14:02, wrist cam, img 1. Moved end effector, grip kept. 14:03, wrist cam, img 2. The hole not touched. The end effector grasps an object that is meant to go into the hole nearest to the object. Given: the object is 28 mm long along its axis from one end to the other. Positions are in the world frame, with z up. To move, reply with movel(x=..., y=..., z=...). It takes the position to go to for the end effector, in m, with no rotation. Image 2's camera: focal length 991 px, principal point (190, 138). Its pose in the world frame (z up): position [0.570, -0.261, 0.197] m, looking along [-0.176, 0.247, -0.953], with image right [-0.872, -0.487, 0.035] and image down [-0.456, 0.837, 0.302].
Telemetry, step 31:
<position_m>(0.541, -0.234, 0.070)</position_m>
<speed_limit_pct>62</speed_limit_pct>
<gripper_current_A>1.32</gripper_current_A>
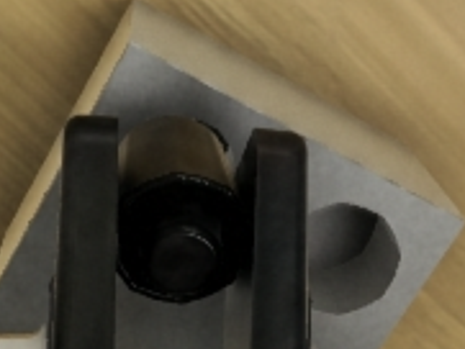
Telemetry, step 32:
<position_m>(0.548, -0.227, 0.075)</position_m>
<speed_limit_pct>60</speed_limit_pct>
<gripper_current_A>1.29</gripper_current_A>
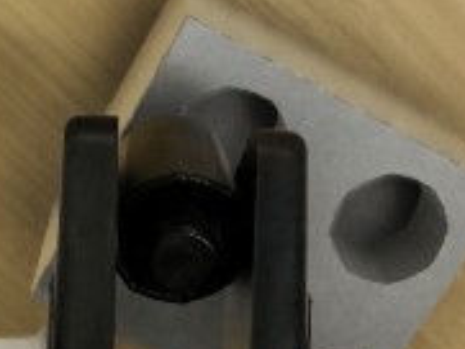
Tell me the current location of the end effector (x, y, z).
(0.548, -0.227, 0.075)
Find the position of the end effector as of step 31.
(0.541, -0.234, 0.070)
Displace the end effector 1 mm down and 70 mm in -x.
movel(x=0.478, y=-0.227, z=0.074)
